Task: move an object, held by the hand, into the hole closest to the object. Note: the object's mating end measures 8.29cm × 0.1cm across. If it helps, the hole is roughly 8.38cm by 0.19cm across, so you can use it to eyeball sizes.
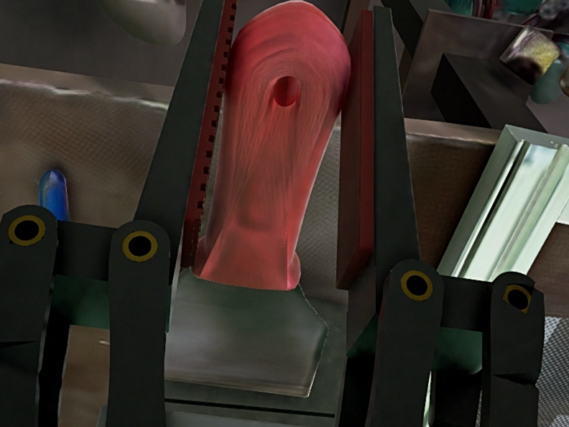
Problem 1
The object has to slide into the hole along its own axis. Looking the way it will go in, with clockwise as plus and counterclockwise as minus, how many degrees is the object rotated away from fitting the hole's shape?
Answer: +1.9°
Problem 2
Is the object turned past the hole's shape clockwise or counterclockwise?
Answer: clockwise
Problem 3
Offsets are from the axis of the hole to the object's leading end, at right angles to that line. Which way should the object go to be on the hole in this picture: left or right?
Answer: right
